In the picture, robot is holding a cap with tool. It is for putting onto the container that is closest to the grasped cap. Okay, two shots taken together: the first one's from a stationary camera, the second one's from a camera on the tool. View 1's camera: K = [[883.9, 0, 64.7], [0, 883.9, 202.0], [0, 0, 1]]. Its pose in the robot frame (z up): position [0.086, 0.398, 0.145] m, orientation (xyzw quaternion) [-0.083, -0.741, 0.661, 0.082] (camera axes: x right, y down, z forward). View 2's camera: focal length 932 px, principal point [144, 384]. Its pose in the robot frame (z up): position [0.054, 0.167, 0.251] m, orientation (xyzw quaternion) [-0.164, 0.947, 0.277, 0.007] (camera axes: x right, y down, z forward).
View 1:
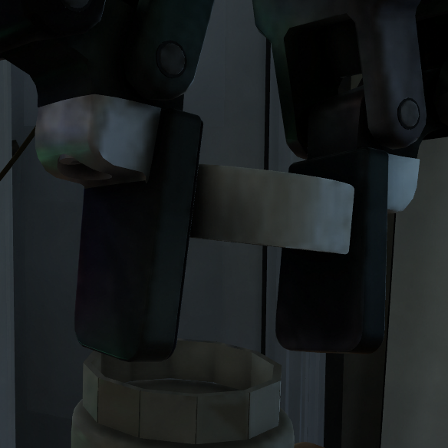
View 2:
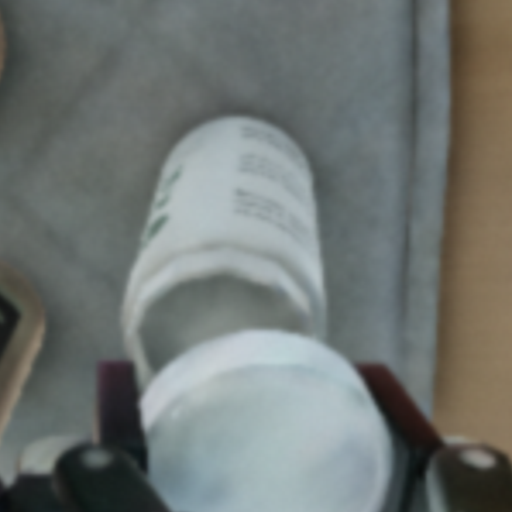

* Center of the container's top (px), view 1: [181, 363]
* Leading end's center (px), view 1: [227, 241]
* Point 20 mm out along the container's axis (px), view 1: [184, 255]
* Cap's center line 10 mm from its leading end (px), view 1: [232, 186]
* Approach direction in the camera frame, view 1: [-0.01, 0.99, 0.11]
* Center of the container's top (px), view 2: [219, 353]
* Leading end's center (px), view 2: [252, 441]
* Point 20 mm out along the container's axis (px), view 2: [215, 411]
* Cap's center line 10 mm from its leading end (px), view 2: [262, 473]
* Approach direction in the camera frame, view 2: [0.10, -0.52, 0.85]
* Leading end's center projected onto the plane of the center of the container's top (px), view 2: [253, 372]
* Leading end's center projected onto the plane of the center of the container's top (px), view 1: [223, 364]

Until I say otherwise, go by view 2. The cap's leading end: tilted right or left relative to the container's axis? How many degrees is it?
9° left

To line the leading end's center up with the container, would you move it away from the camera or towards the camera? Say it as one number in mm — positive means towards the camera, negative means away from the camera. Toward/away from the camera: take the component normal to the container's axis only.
+3.9

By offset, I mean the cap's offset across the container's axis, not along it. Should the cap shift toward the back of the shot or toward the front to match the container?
Toward the front

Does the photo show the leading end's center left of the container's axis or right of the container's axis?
Right

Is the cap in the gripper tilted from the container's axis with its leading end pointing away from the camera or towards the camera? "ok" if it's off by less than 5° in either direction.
ok

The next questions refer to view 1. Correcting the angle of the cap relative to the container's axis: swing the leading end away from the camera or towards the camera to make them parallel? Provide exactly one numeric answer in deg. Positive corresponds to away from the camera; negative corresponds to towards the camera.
+9

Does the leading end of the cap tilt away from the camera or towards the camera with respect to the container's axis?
Towards
